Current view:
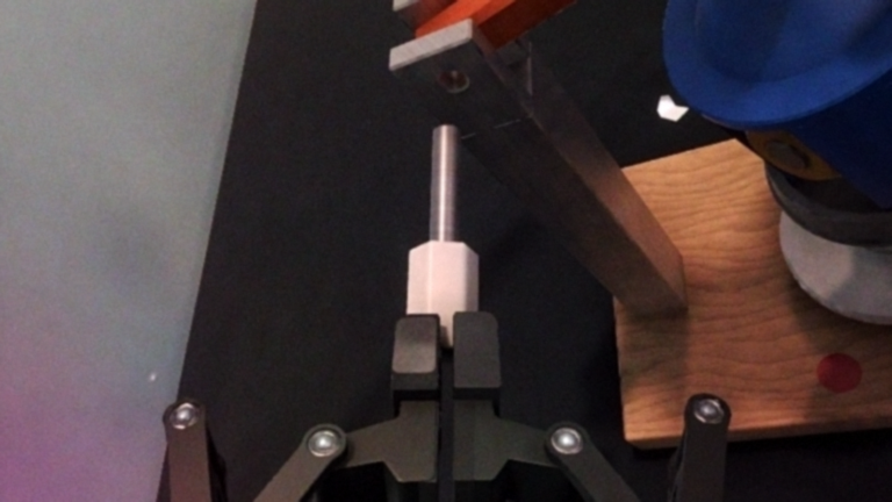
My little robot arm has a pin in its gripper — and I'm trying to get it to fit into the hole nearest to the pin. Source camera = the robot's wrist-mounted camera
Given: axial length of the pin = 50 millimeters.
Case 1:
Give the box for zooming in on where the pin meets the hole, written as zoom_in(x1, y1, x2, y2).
zoom_in(320, 10, 560, 250)
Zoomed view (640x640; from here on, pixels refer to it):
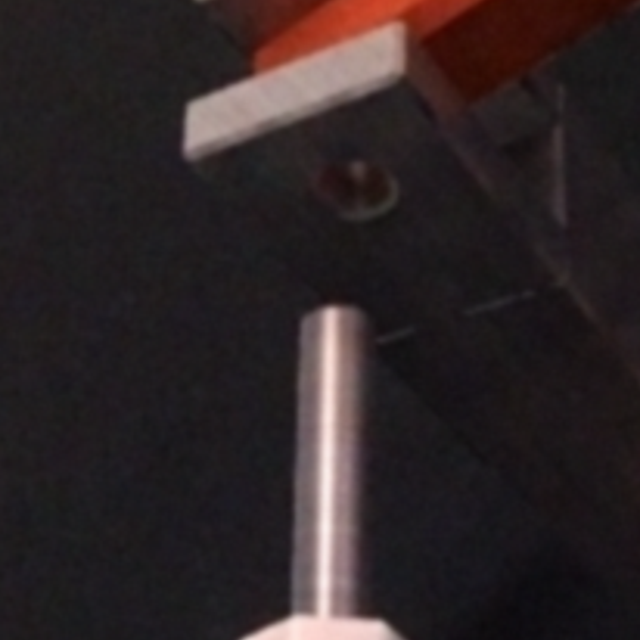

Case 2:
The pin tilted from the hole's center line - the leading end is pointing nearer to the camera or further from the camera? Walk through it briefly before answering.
Leading end at (338, 316)
20 mm back along its center line: (332, 545)
If it were straight, that would be at (332, 532)
The difference has a component of 14.0 px further from the camera
At about 6.19 px/mm, that's 14.0 / 6.19 = 2.3 mm
Its back end leans asin(2.3 / 20) = 7° that way, so its leading end points nearer to the camera
Answer: Nearer

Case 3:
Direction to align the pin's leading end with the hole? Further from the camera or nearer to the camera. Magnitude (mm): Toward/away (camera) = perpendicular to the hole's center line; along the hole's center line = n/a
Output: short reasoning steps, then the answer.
Leading end at (338, 316), hole at (352, 189)
Gap along the axis ≈ 8.6 mm
Pushed straight in, it lands at (341, 229)
Its miss has a component of 40.2 px further from the camera
Scale that way ≈ 7.62 px/mm
Offset = 40.2 / 7.62 = 5.3 mm
Answer: 5.3 mm nearer
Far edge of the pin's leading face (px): (338, 333)
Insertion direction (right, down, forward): [0.03, -0.90, 0.43]
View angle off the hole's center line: 52 deg
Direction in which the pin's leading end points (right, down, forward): [0.02, -0.94, 0.33]
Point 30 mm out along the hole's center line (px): (343, 515)
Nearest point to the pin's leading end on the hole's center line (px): (350, 277)
